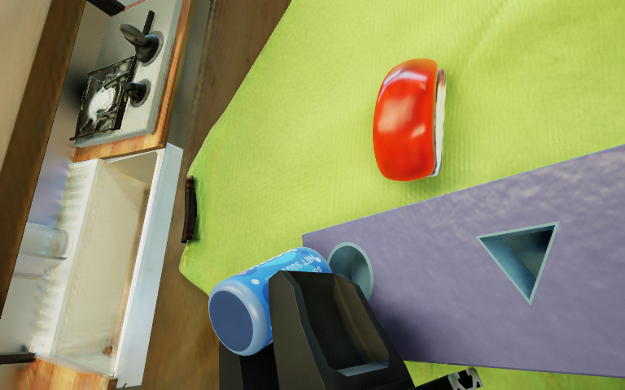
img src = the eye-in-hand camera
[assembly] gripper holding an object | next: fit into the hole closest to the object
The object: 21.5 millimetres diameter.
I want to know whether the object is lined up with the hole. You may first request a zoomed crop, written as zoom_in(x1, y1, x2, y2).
zoom_in(180, 160, 410, 390)
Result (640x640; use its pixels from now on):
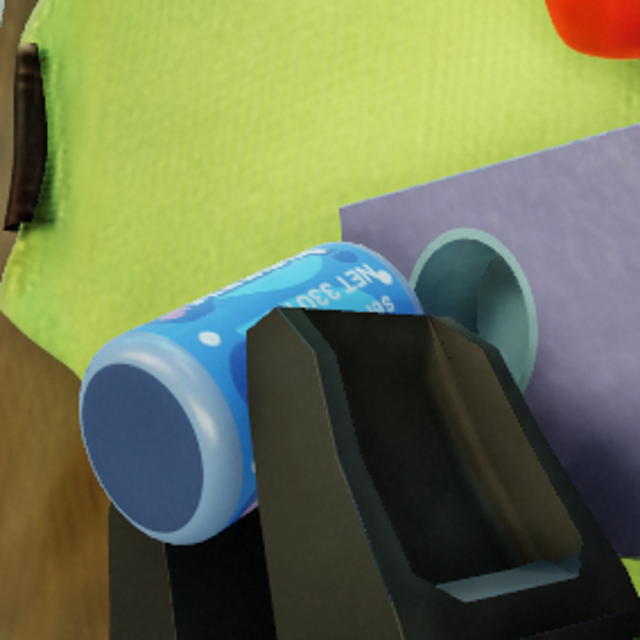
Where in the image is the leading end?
(366, 320)
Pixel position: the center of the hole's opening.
(466, 324)
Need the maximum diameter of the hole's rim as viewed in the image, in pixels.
175 px
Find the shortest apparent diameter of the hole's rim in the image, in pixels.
117 px
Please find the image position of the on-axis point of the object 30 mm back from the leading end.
(193, 420)
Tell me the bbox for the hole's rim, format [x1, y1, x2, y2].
[410, 238, 529, 413]
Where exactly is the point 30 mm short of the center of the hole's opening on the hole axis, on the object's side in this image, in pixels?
(276, 340)
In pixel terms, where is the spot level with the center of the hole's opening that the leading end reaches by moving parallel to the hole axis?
(462, 313)
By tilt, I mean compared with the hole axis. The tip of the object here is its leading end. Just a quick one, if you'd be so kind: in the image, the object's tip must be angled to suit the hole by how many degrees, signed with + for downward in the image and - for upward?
+17°
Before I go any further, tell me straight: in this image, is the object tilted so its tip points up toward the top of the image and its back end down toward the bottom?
Yes
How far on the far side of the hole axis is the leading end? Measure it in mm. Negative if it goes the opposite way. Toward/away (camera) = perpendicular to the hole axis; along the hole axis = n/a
1
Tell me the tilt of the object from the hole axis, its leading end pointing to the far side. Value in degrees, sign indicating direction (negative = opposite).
12
